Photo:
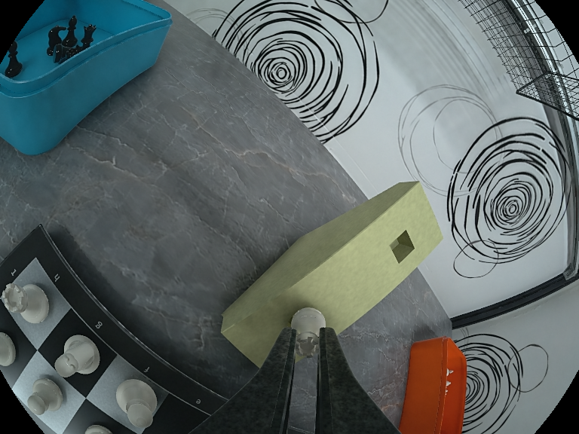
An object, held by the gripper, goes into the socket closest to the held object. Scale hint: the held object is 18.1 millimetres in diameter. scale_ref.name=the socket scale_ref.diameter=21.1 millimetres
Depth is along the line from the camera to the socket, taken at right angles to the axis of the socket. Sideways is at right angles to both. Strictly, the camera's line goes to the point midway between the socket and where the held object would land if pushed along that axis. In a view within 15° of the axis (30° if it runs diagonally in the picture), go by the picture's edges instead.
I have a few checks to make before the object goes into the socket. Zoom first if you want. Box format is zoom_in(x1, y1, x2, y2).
zoom_in(270, 270, 370, 370)
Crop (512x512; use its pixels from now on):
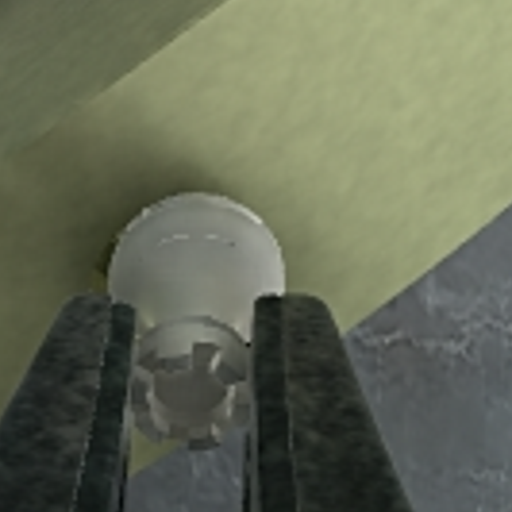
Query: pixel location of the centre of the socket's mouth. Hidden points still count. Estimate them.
(186, 281)
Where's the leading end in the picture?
(197, 264)
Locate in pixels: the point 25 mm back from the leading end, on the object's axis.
(190, 386)
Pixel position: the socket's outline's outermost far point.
(219, 347)
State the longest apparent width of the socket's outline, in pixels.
193 px
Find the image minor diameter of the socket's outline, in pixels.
152 px
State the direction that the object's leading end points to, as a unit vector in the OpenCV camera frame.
[0.10, 0.01, 1.00]
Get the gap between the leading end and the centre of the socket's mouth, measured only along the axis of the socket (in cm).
0.25 cm
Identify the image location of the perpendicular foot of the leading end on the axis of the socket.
(191, 293)
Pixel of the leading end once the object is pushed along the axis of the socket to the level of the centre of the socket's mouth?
(191, 253)
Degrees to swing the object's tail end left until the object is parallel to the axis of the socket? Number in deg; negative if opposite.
-12
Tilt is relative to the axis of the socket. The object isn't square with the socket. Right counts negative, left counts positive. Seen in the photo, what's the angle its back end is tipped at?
12°
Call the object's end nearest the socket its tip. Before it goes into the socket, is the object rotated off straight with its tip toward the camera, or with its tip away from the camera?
It's rotated with its tip away from the camera.
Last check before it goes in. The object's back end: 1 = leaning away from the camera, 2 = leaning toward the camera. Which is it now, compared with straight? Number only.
2
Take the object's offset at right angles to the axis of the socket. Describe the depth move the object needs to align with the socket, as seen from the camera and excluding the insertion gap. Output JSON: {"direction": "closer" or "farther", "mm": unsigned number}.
{"direction": "farther", "mm": 3.2}
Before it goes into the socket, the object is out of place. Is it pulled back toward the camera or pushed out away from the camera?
Pulled back
